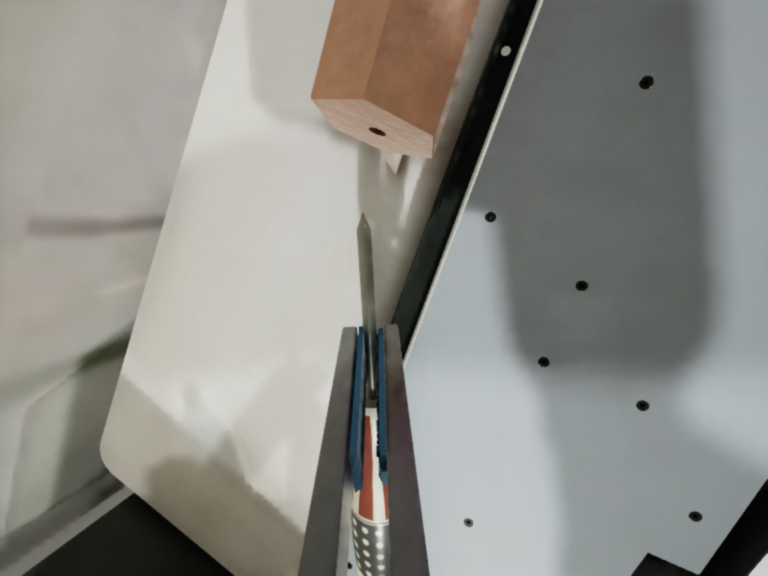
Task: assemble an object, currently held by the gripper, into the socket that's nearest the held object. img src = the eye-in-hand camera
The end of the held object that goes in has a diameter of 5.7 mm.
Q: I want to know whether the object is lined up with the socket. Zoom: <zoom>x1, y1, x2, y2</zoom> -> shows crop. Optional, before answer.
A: <zoom>230, 110, 460, 340</zoom>
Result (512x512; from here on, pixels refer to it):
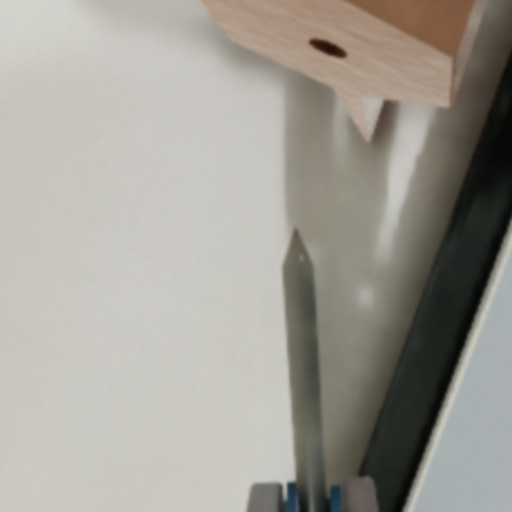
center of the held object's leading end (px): (295, 224)
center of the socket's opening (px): (328, 48)
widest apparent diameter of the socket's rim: 41 px
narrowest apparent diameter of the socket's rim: 12 px
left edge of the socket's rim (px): (308, 40)
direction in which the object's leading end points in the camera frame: [-0.04, -0.97, -0.23]
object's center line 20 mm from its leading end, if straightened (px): (261, 336)
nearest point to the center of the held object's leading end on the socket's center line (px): (277, 217)
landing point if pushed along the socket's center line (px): (345, 59)
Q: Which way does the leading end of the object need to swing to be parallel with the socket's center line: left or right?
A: right
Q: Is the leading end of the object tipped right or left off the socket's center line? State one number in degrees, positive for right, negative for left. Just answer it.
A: -21
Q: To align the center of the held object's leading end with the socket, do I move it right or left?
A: left
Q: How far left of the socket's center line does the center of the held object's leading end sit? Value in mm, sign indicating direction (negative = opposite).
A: -3.2
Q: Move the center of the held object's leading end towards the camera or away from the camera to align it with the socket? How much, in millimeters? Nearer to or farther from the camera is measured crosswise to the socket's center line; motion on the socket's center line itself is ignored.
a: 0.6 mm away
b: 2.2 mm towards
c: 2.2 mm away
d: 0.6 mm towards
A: b
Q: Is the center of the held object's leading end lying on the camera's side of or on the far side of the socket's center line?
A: far side
